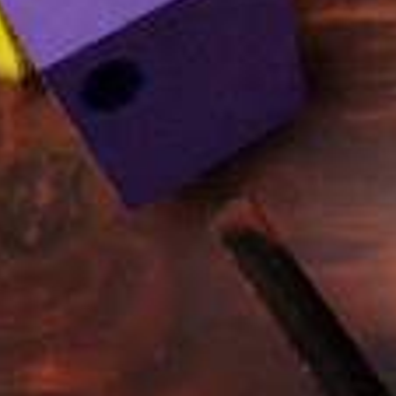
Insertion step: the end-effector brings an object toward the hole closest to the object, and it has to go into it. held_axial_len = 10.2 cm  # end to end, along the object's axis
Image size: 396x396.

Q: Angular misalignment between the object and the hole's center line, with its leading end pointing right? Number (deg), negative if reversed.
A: -0.2
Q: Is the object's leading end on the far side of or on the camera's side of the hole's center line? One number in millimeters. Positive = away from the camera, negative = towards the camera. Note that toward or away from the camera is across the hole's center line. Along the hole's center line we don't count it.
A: 7.2
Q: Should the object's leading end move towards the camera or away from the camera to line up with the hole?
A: towards
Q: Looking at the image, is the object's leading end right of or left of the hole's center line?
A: right
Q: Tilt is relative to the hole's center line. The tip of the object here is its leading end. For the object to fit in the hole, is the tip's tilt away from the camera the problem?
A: No
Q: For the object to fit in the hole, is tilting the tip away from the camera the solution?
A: Yes
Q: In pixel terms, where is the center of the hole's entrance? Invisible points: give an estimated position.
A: (112, 86)
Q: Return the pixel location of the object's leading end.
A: (228, 208)
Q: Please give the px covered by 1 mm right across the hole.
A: 6.1
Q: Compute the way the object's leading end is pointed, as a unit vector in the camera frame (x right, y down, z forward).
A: [-0.57, -0.75, 0.34]
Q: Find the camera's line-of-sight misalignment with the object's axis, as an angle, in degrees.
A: 73.8°
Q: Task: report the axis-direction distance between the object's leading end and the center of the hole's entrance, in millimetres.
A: 27.7 mm
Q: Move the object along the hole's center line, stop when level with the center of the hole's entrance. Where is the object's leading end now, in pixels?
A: (150, 96)
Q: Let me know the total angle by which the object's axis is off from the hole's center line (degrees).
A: 15.2°
